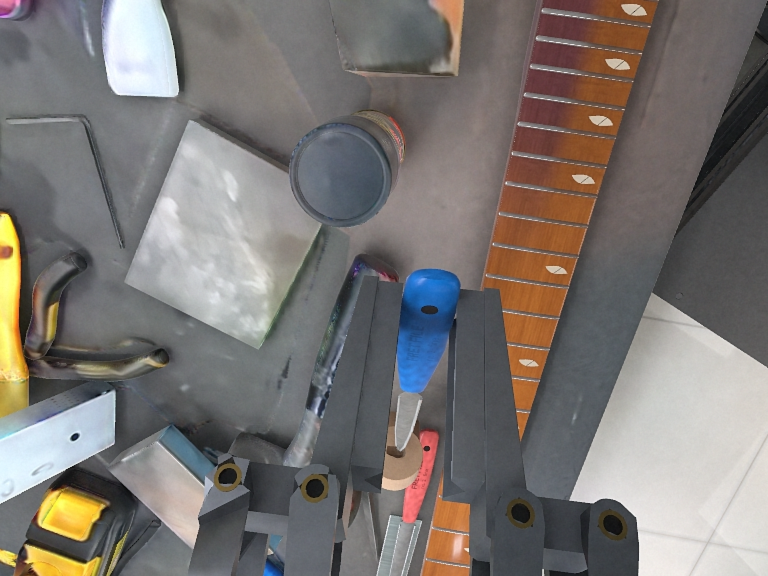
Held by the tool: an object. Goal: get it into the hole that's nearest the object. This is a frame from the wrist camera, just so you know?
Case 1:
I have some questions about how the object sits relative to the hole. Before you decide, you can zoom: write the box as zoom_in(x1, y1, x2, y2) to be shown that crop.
zoom_in(340, 400, 440, 500)
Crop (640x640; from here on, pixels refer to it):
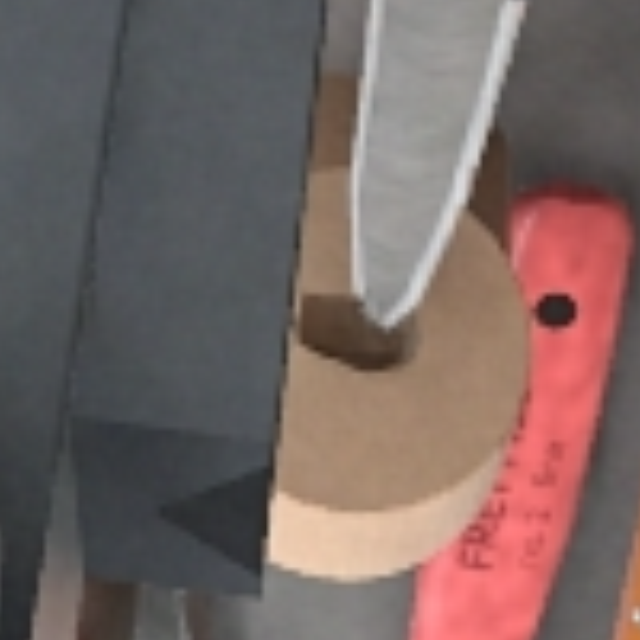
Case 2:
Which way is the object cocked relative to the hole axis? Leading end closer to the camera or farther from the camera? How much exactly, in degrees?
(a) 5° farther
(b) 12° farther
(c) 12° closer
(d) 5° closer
a
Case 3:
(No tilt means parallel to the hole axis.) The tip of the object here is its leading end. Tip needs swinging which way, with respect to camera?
Toward the camera.
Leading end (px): (382, 322)
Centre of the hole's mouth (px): (357, 334)
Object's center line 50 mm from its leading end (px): (412, 175)
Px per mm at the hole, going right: 10.3
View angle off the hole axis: 18°
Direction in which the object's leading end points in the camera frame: [-0.02, 0.52, 0.85]
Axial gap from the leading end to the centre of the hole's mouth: 4.8 mm
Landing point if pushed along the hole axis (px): (379, 338)
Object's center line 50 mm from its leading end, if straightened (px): (422, 125)
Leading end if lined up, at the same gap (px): (360, 318)
